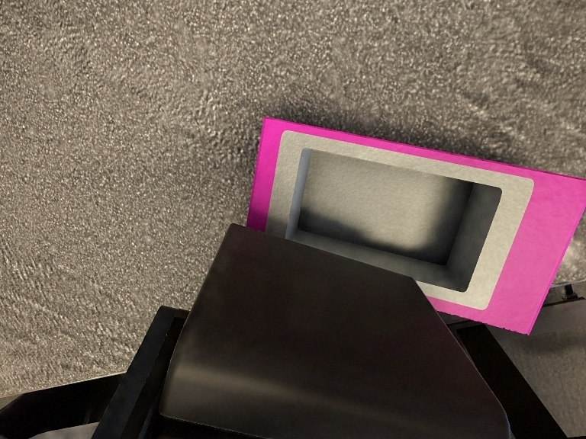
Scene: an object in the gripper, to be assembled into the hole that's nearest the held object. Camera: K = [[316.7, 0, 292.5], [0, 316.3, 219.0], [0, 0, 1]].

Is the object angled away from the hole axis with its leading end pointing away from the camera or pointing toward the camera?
Toward

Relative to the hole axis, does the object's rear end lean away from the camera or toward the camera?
Away

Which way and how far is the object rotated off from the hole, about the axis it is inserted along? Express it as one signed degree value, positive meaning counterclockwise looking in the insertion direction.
-8.3°

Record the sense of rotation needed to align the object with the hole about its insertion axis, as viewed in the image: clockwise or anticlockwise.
anticlockwise

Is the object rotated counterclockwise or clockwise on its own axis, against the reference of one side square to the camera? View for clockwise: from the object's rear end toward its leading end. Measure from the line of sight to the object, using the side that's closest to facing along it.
Clockwise

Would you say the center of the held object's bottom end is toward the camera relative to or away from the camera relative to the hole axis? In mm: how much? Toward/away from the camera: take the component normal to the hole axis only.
Away, 30.2 mm

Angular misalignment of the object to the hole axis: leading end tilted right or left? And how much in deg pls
Left, 12.9°

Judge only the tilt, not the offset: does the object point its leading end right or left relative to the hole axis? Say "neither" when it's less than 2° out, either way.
Left

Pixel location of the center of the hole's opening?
(383, 219)

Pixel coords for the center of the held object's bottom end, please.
(308, 295)

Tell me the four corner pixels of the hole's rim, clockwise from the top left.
(302, 146), (504, 188), (465, 293), (282, 246)

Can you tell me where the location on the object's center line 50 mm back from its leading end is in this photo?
(320, 420)

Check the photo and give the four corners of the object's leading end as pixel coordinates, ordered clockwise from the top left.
(230, 221), (415, 277), (372, 356), (204, 312)

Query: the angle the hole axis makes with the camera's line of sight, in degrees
12.9°

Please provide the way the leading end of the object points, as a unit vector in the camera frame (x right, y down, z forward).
[-0.01, -0.35, 0.94]

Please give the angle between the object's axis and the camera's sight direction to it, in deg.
34.4°

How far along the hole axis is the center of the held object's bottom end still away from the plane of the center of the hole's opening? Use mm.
Hard to tell from nearly end-on: roughly 0 to 13 mm. A side view would settle it.

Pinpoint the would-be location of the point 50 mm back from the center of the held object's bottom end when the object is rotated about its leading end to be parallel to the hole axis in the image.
(273, 392)

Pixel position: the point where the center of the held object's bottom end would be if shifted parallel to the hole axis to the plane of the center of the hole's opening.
(312, 283)

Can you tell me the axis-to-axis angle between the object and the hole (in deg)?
14.9°
